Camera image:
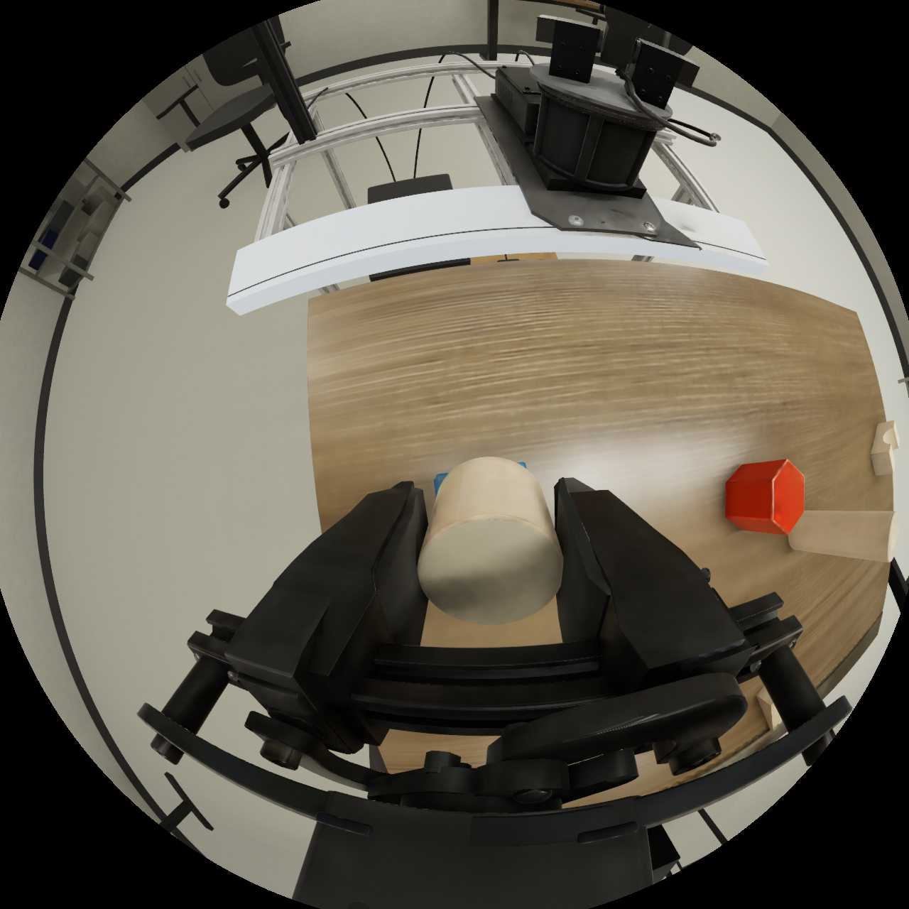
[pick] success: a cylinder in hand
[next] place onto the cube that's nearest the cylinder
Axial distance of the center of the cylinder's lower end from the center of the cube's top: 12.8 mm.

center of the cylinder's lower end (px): x=490, y=506
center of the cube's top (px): x=486, y=512
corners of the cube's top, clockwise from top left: x=434, y=473, x=526, y=460, x=537, y=549, x=445, y=562
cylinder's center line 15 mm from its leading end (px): x=490, y=538
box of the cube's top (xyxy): [434, 460, 537, 562]
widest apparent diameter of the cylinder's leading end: 108 px
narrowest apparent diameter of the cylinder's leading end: 93 px
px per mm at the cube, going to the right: 3.2
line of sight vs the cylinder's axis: 30°
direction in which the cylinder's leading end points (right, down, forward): [0.10, -0.35, 0.93]
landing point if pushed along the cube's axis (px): x=487, y=503
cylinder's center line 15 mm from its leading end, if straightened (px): x=494, y=510
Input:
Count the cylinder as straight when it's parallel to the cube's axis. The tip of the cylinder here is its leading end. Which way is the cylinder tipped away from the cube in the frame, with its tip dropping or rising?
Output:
rising
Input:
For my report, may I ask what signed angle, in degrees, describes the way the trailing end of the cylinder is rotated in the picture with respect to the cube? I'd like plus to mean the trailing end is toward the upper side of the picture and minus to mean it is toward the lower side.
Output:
-26°
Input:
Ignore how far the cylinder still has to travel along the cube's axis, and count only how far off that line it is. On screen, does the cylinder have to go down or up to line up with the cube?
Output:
Down
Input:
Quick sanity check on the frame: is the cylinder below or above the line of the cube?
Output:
Above
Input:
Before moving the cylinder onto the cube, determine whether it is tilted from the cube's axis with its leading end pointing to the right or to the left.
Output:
right
